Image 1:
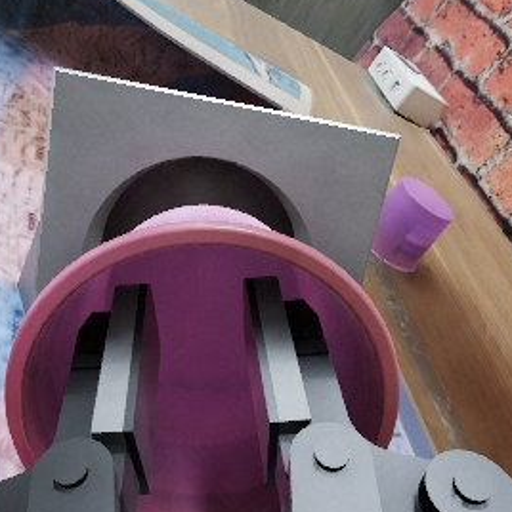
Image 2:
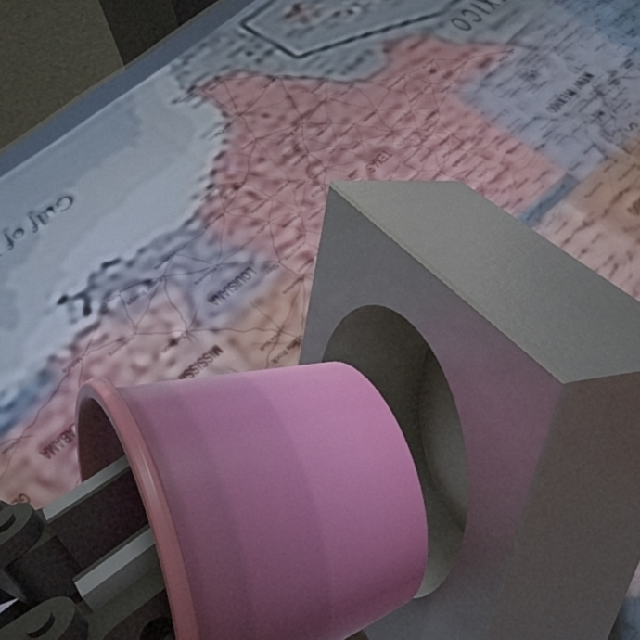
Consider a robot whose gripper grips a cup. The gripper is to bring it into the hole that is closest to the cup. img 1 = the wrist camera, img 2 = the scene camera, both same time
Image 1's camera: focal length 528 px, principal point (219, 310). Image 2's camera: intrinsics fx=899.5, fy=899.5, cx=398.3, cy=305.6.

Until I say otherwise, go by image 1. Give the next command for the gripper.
Tilt the cup's rear end 7 degrees toward the top of the picture, pivoting on its leading end. Shift the cup 1 mm to the left and 7 mm toward the top of the picture. Then slide it straight in.
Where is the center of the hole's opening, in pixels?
(198, 278)
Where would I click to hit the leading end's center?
(203, 305)
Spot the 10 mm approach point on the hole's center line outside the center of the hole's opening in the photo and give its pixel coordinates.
(198, 286)
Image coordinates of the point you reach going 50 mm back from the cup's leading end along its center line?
(204, 408)
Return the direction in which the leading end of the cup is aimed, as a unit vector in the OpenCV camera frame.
[-0.03, -0.39, 0.92]
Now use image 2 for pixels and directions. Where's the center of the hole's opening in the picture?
(381, 449)
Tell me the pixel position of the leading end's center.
(360, 482)
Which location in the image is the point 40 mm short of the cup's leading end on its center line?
(188, 538)
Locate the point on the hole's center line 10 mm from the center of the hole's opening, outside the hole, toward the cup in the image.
(342, 456)
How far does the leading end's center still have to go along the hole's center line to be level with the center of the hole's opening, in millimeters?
5 mm
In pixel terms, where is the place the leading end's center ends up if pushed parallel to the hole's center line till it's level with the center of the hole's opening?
(381, 478)
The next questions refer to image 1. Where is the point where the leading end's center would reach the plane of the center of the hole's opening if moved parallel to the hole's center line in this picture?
(203, 300)
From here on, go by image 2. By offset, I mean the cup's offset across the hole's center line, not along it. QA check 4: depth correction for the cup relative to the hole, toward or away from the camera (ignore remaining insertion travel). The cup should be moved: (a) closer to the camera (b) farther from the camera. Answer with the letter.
a
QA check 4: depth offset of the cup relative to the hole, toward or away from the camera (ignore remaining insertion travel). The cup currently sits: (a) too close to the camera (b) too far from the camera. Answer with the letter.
b
